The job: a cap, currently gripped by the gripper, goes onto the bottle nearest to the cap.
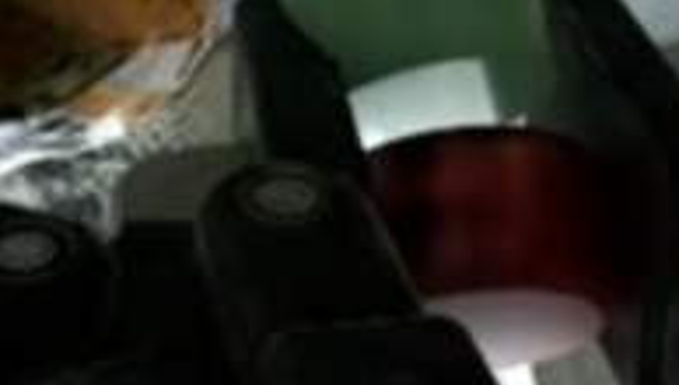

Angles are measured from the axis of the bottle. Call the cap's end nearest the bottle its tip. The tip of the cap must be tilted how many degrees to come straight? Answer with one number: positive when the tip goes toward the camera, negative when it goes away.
+6°
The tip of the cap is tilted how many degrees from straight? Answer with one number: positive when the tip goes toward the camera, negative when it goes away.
-6°
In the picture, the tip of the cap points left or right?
right
